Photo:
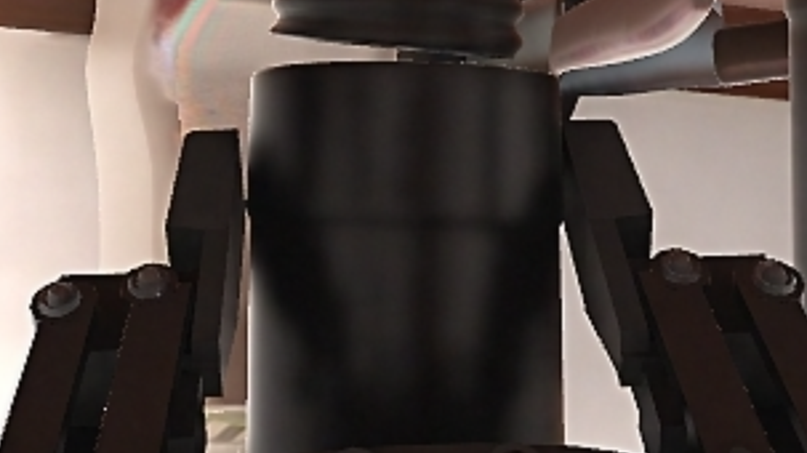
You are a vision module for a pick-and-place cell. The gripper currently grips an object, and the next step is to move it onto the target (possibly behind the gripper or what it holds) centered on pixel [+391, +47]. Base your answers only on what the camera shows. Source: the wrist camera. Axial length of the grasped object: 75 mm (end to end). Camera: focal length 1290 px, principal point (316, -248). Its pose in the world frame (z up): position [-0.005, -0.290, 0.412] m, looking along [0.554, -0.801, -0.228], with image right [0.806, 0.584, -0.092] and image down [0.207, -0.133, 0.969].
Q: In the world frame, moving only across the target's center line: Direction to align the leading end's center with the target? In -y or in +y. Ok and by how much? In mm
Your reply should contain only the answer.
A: +y, 0.1 mm

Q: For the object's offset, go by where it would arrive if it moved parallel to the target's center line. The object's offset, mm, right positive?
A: 2.0 mm

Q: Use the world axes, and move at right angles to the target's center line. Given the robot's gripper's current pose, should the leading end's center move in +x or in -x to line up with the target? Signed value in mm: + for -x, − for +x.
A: 2.7

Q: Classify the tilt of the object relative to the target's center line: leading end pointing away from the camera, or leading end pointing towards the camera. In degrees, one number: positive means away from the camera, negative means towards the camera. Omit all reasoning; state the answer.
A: 5.9

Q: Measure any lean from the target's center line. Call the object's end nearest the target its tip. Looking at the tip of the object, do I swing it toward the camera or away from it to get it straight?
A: Toward

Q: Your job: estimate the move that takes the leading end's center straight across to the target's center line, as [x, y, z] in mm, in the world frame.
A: [-2.7, 0.1, 0.0]

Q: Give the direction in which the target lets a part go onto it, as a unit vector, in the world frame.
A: [0.00, 0.00, -1.00]

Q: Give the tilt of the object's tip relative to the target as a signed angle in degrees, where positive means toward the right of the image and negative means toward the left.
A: -4.4°

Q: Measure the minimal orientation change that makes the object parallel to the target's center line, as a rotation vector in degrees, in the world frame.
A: [7, 0, 0]
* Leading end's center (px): (403, 76)
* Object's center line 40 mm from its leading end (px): (404, 390)
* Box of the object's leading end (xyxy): [251, 59, 558, 89]
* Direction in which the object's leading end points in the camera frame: [0.02, -0.94, 0.33]
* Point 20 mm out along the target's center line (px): (380, 196)
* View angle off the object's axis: 84.6°
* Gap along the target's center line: 3.8 mm
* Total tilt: 7.4°
